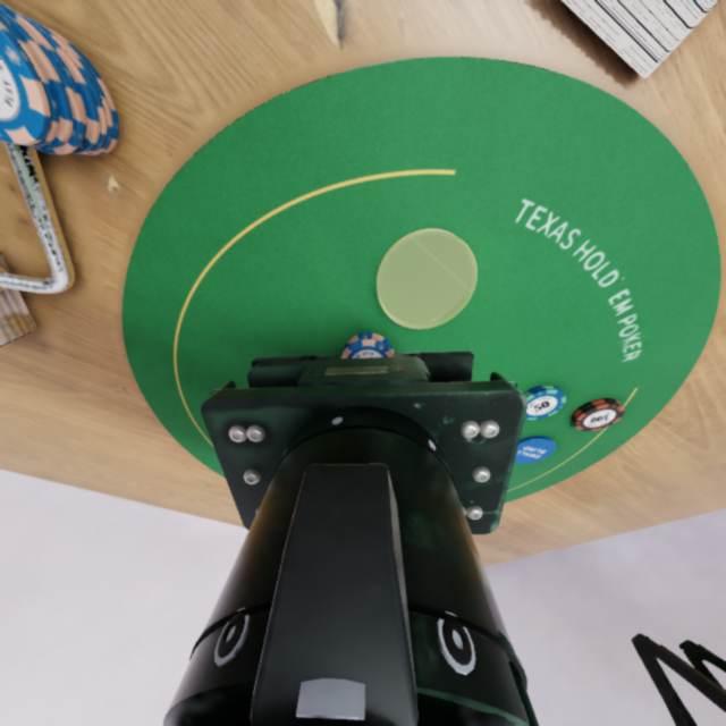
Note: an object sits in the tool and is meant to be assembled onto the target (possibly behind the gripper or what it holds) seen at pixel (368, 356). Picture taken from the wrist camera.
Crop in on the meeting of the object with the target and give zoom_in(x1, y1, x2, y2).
zoom_in(320, 280, 440, 400)
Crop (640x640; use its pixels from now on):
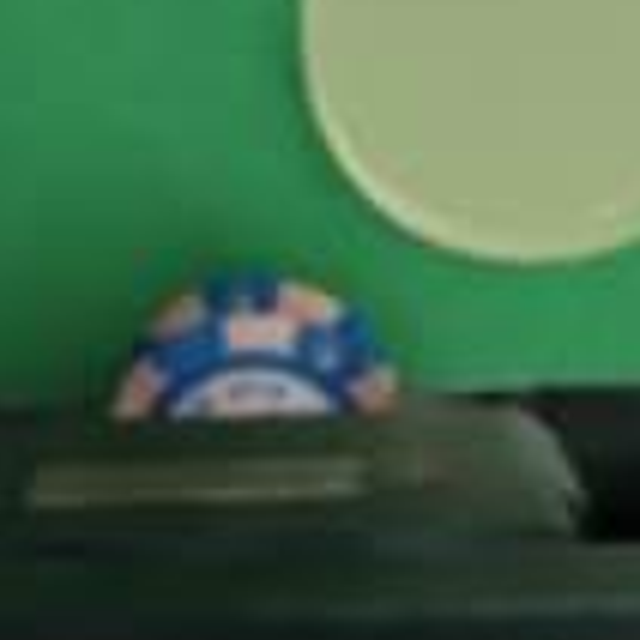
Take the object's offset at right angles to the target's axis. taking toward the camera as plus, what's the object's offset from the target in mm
+3.2 mm
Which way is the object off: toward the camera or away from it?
Toward the camera, 3.2 mm.
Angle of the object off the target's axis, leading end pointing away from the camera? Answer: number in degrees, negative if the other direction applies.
7.1
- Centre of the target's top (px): (257, 405)
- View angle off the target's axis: 36.3 degrees
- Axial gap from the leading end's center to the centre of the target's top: 13.2 mm
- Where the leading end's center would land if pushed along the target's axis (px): (255, 387)
